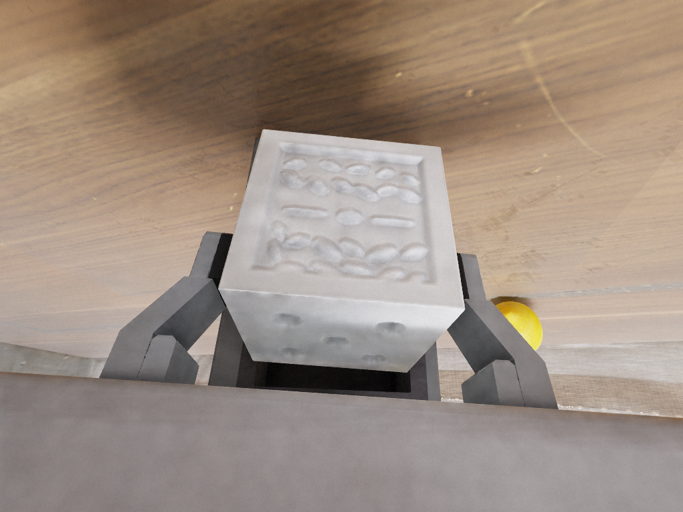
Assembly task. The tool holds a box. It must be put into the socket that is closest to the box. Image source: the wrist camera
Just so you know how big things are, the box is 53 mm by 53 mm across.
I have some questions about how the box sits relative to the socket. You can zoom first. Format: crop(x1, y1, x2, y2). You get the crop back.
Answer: crop(180, 130, 480, 430)
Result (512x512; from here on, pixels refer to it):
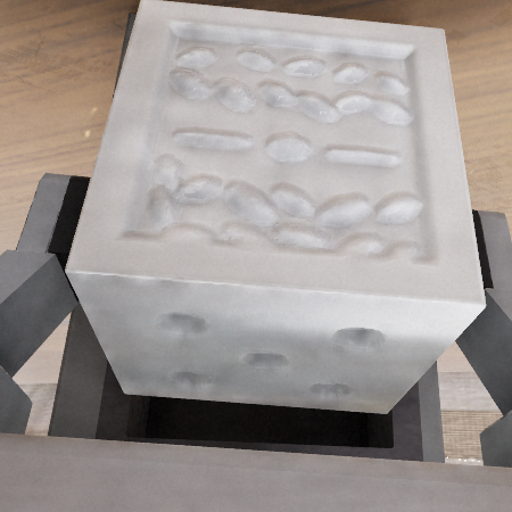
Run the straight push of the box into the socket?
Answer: Not yet. Swing the box's rear end 7.0° nearer to the camera, pivoting on its leading end. Move the box 2.7 mm nearer to the camera. Then guide it straight in.
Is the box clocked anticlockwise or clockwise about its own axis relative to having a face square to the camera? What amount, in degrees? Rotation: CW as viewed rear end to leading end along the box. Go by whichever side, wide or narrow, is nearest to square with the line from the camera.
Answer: 3.7° anticlockwise
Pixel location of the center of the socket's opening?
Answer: [266, 312]
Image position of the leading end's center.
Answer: [265, 285]
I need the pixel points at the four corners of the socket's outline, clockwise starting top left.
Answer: [158, 197], [382, 209], [394, 448], [125, 437]
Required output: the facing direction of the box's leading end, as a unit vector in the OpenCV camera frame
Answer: [-0.08, 0.54, 0.84]
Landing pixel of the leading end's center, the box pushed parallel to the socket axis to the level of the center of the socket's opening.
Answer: [263, 301]
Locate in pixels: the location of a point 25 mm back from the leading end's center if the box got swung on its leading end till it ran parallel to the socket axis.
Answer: [270, 240]
